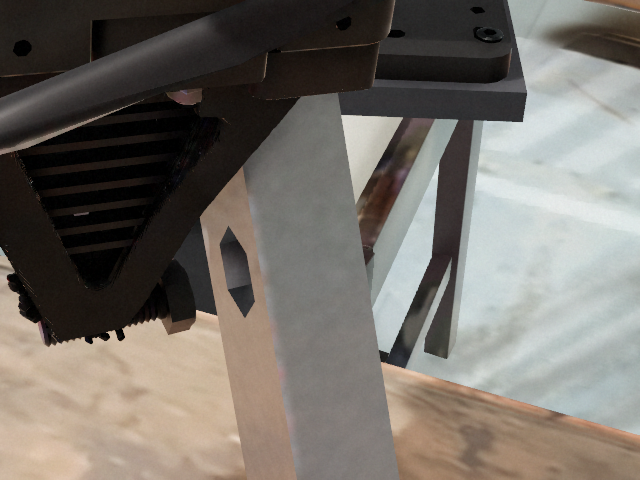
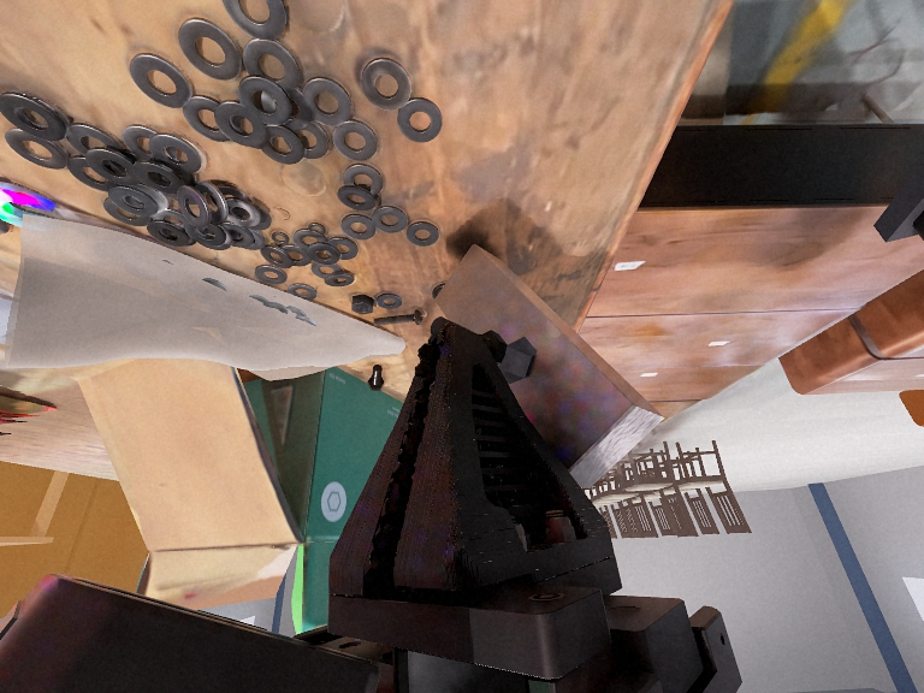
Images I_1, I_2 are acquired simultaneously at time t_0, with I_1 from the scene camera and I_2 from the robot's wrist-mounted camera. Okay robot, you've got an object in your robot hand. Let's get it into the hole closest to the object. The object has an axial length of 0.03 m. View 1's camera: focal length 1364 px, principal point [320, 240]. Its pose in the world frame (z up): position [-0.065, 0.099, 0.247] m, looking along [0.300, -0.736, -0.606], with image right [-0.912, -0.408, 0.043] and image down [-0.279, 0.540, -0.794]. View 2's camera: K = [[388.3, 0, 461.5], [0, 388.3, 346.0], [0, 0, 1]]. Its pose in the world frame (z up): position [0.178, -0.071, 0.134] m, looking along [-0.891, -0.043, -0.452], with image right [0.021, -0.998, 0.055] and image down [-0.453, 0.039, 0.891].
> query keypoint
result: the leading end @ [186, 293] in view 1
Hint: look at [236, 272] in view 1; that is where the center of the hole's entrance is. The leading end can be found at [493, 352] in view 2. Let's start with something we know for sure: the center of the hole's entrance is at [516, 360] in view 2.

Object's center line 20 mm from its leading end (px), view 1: [91, 317]
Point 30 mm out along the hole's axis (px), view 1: [96, 305]
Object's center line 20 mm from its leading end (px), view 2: [457, 335]
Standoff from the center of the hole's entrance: 12 mm
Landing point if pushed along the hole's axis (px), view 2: [513, 359]
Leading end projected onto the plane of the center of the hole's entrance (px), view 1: [240, 280]

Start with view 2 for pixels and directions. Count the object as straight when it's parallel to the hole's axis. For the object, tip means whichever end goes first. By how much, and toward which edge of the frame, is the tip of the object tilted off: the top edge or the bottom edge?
2° toward the bottom edge

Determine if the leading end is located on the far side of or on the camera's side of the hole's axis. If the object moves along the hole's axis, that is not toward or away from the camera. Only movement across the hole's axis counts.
Far side

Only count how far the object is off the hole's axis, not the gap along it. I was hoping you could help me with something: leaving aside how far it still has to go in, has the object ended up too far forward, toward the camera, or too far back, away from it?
back
